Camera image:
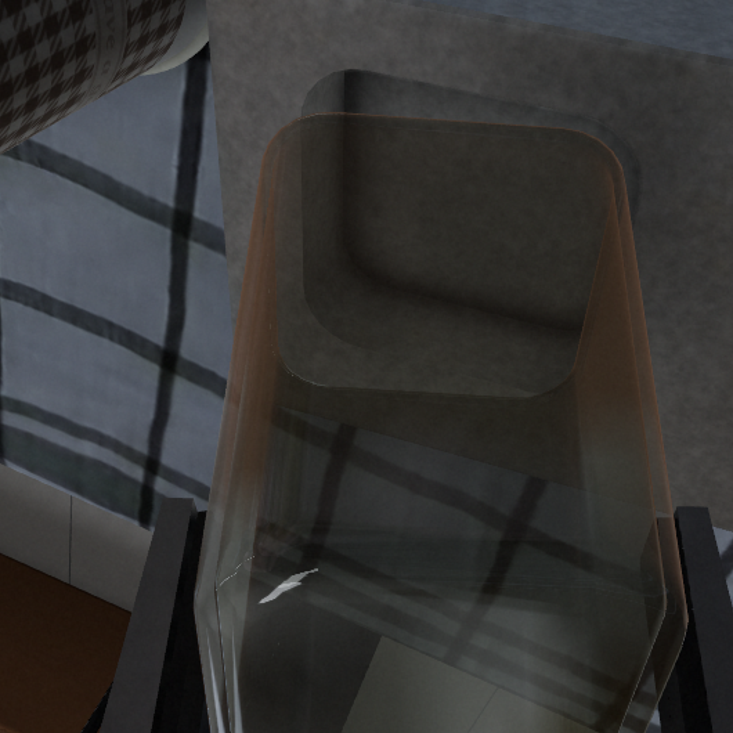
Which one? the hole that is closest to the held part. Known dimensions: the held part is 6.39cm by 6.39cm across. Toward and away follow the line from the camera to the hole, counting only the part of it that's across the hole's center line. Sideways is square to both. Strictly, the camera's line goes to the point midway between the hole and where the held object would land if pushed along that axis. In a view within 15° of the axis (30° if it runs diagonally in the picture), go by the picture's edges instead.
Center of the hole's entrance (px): (455, 245)
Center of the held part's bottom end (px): (434, 272)
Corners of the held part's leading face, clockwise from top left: (258, 104), (638, 130), (573, 405), (269, 387)
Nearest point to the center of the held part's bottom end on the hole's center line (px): (437, 278)
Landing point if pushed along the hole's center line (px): (452, 240)
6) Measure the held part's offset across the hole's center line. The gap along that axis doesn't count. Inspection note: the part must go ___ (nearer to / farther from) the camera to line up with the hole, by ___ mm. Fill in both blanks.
Farther from, 1 mm
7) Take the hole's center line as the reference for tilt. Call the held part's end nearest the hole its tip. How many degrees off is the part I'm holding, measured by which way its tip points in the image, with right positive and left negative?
-16°
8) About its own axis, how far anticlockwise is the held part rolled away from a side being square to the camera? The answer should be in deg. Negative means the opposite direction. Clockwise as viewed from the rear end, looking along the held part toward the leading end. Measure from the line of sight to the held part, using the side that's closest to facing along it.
-4
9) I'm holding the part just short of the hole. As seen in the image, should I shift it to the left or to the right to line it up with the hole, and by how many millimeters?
To the right, 1 mm
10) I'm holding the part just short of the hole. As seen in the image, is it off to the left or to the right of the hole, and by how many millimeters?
To the left, 1 mm
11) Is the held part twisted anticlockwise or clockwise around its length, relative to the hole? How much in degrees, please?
0°
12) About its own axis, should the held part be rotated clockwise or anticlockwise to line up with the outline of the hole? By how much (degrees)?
0°
